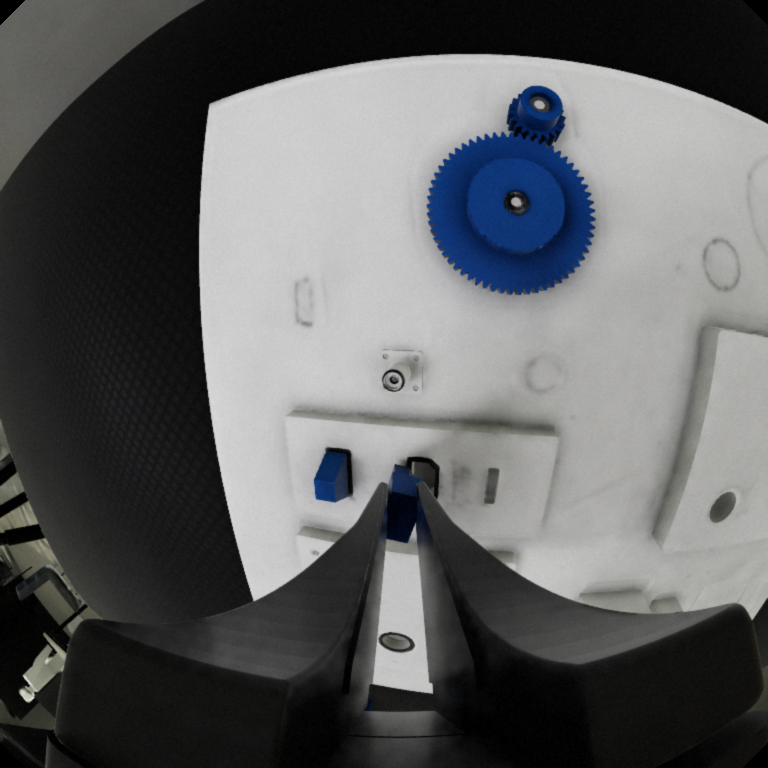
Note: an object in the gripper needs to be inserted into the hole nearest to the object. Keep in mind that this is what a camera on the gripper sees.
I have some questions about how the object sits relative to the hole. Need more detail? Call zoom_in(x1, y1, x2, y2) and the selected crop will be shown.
zoom_in(340, 440, 460, 560)
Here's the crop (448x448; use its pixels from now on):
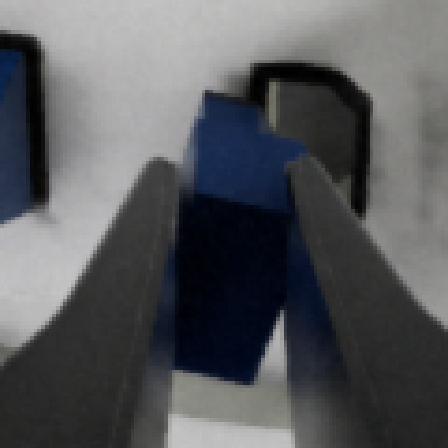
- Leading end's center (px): [222, 166]
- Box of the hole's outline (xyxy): [262, 80, 355, 226]
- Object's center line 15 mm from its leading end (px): [223, 238]
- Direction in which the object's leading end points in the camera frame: [0.03, -0.24, 0.97]
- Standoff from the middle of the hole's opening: 3.6 mm
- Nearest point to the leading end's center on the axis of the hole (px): [304, 172]
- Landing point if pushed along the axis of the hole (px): [228, 150]
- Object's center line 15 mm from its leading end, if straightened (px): [193, 237]
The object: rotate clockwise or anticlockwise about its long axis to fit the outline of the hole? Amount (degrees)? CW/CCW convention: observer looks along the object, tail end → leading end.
Anticlockwise, 15.1°
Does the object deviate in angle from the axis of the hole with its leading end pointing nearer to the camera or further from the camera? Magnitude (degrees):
Further, 3.5°
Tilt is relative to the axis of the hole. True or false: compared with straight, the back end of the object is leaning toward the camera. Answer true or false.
true
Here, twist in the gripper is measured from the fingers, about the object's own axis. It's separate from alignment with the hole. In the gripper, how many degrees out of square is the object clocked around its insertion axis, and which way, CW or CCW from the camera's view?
15.4° CW
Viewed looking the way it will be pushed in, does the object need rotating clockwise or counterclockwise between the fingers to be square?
counterclockwise
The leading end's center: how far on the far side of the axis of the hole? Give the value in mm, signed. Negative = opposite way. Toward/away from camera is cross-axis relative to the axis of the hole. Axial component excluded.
2.4
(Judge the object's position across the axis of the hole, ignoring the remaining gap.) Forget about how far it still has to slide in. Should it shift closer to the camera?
Yes
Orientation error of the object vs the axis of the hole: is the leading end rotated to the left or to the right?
Left
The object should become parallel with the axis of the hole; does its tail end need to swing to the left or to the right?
Left
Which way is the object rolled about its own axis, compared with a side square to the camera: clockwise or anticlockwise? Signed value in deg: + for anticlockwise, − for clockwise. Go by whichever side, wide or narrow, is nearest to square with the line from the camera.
-17.2
